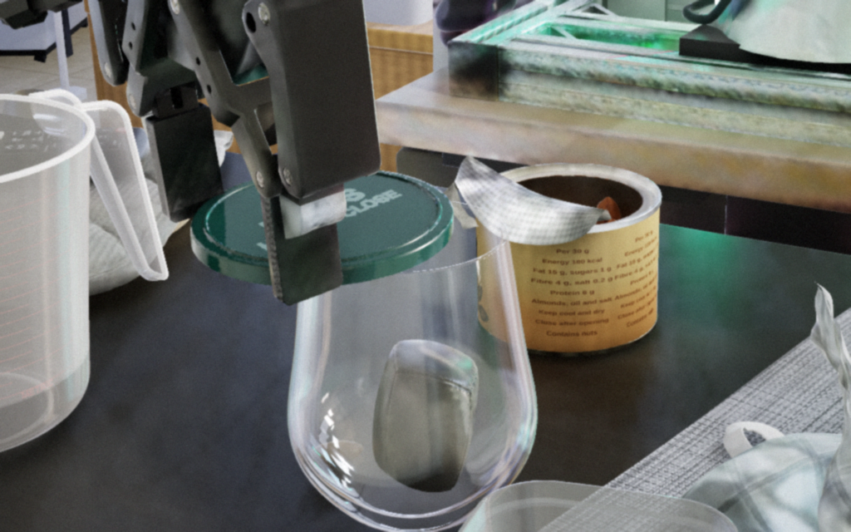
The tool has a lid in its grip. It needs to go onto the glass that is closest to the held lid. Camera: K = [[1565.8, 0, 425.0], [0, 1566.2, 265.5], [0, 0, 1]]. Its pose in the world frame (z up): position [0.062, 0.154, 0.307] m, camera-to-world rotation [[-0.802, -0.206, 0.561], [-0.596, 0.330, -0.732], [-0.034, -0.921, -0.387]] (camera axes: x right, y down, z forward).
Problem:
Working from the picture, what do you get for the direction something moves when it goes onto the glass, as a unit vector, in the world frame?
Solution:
[0.00, 0.00, -1.00]

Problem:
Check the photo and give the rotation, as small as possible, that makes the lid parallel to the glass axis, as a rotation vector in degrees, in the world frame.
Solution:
[2, 1, 0]

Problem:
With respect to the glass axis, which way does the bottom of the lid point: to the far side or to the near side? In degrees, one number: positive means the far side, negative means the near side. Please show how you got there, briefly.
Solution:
If it were straight, the lid would be seen about 69° from end-on
It's seen about 66° from end-on
Its top leans 69 - 66 = 3° to the near side, so its bottom points to the far side
=> 3

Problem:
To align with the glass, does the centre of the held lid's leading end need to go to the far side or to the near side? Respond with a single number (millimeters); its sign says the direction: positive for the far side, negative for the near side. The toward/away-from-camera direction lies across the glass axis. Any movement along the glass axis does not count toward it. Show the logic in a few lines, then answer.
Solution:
Bottom at [322, 231], glass at [405, 233]
Gap along the axis ≈ 5.5 mm
Pushed straight on, it lands at [323, 246]
Its miss has a component of 9.0 px to the near side
Scale that way ≈ 1.08 px/mm
Offset = 9.0 / 1.08 = 8.3 mm
=> 8.3

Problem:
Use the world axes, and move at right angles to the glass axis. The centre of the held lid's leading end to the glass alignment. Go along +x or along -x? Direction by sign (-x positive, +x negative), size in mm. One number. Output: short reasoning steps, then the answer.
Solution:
Move right ≈ 28.0 mm, along [-0.77, -0.64, 0.00]
Move to the far side ≈ 8.3 mm, along [0.64, -0.77, 0.00]
x: 28.0 × -0.77 + 8.3 × 0.64 = -16.2 mm
=> 16.2
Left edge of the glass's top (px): [300, 238]
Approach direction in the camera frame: [0.03, 0.92, 0.39]
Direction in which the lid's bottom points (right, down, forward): [0.04, 0.91, 0.42]
